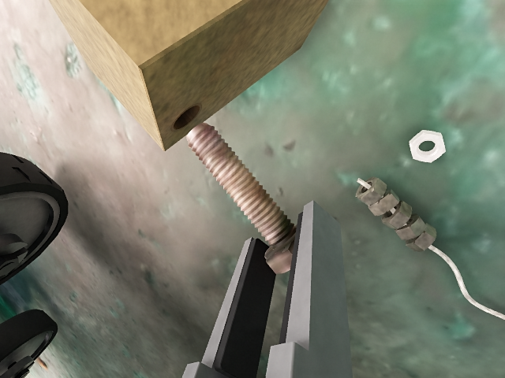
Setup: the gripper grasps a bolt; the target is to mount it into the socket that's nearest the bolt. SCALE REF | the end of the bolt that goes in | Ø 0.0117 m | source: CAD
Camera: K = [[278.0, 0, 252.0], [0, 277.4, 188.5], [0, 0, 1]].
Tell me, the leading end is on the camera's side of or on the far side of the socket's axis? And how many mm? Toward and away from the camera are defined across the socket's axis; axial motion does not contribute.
Camera's side, 3 mm
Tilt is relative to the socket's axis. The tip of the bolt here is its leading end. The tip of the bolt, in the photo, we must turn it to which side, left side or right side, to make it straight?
left
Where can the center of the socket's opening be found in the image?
[186, 117]
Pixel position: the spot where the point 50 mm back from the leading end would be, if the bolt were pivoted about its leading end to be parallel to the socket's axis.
[289, 234]
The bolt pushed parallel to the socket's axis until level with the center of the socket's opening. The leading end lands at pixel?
[183, 116]
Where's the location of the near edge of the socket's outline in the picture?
[182, 113]
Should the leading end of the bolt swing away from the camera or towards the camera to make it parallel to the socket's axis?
Towards
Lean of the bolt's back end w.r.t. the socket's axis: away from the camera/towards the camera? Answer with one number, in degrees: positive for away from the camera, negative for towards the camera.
-2
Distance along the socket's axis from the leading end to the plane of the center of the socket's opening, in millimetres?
7 mm
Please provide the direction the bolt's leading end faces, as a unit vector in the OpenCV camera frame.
[-0.63, -0.77, 0.01]
